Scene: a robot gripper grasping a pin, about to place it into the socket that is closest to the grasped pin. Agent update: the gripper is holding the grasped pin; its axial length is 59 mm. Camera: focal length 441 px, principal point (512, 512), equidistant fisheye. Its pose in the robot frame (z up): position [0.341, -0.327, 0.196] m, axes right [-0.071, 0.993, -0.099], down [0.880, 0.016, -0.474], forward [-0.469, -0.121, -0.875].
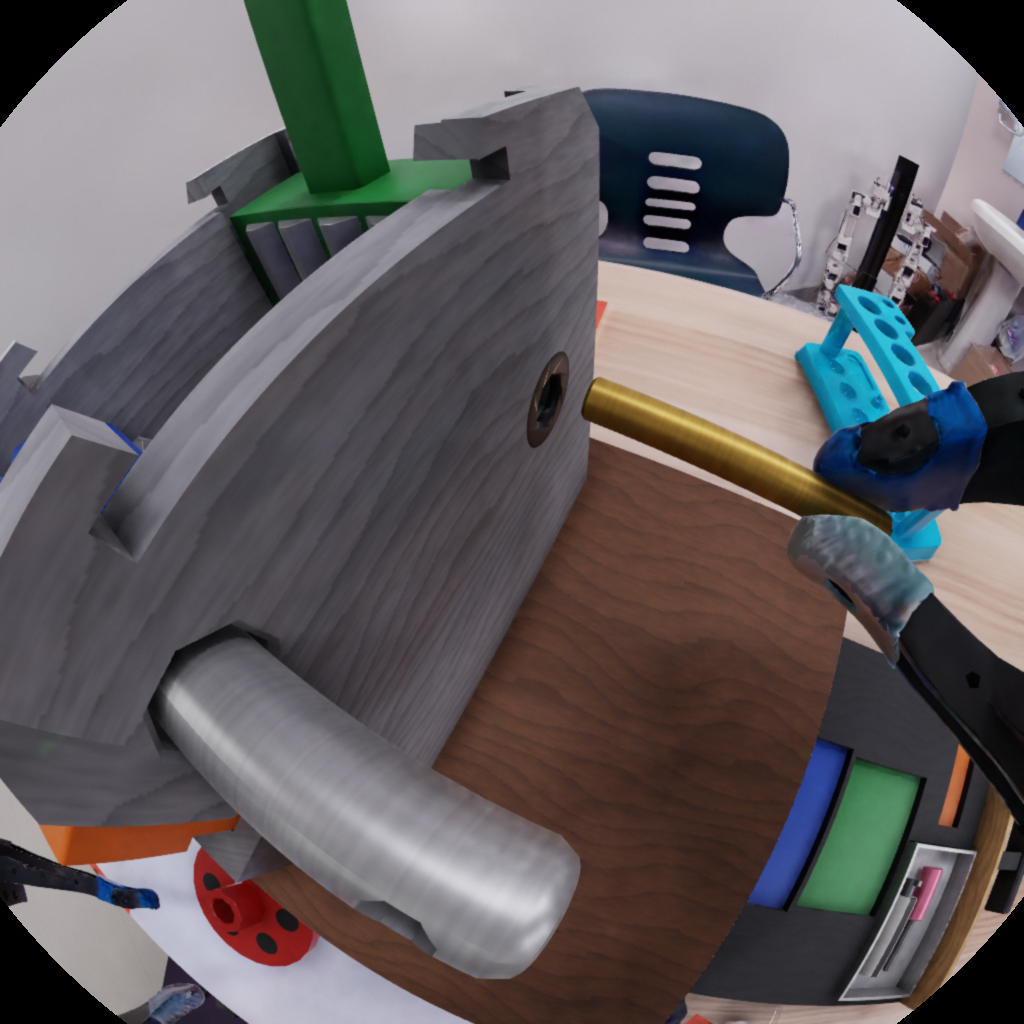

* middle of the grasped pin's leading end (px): (588, 396)
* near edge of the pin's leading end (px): (584, 395)
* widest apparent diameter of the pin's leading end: 45 px
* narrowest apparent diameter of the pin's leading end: 9 px
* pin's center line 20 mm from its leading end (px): (696, 441)
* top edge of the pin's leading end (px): (596, 375)
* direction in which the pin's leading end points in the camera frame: [-0.88, -0.40, 0.25]
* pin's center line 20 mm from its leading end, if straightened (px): (698, 438)
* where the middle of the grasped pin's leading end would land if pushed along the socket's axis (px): (554, 385)
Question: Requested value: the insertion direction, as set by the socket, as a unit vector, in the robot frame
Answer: [-0.42, -0.91, 0.01]
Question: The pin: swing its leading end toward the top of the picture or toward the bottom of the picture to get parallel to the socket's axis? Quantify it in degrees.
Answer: 2° down
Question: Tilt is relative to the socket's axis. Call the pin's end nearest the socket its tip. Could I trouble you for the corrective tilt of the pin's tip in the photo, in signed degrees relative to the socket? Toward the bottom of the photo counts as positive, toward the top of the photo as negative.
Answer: +2°
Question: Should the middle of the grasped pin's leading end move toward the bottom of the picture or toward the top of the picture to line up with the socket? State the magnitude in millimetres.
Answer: 2.8 mm down
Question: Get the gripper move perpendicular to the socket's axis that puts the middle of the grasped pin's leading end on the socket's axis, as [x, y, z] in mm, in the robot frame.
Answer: [2.1, -1.0, -1.5]
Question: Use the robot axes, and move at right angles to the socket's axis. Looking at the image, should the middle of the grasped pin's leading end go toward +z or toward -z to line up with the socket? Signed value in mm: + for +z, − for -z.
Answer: -1.5
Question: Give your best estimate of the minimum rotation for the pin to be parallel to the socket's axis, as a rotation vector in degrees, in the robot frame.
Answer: [3, -1, -1]
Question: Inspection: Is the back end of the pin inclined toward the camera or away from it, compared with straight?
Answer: The back end is inclined 3° away from the camera.
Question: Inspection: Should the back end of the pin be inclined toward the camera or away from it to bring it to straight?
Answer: The back end should be inclined 3° toward the camera.
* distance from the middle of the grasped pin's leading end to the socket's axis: 2.8 mm
